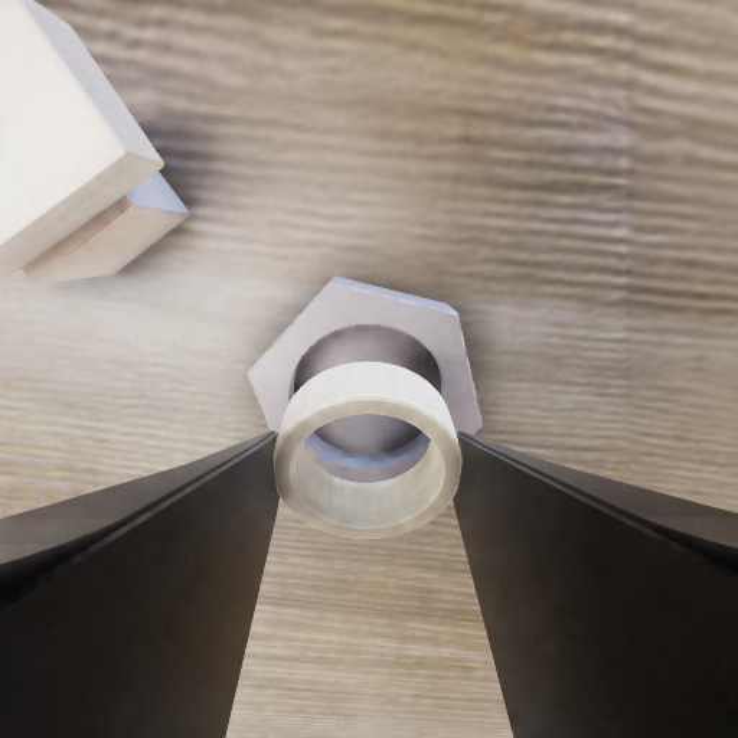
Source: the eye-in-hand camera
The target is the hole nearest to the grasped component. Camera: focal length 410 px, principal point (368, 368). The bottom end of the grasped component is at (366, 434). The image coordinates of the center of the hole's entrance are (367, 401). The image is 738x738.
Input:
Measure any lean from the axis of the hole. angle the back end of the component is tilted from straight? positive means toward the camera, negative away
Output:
-11°
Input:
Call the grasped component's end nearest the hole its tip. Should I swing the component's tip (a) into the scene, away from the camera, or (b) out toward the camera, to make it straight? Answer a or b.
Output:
a
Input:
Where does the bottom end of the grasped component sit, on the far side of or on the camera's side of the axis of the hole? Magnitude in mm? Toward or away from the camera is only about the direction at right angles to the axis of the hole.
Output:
far side, 2.3 mm
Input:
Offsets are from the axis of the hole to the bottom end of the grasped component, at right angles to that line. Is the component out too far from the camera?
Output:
Yes
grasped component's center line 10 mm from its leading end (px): (367, 461)
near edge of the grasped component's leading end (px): (366, 360)
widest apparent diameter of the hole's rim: 158 px
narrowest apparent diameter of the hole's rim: 145 px
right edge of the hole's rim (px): (446, 401)
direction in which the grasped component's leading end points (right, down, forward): [-0.01, -0.49, 0.87]
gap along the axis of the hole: 16.4 mm
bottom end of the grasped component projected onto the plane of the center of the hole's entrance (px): (366, 408)
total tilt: 11 degrees
